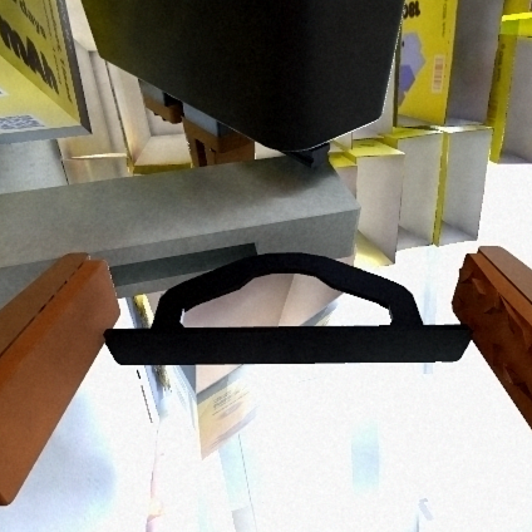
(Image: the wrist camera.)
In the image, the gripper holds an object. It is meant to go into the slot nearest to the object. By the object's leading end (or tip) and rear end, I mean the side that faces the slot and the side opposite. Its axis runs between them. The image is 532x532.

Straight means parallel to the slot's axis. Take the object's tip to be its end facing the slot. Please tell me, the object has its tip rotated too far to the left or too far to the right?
Too far to the right.
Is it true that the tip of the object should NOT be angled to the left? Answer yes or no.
no
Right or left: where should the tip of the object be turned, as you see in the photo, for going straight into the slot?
left
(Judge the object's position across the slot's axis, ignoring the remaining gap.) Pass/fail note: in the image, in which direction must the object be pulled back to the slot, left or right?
Left
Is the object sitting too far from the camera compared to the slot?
No
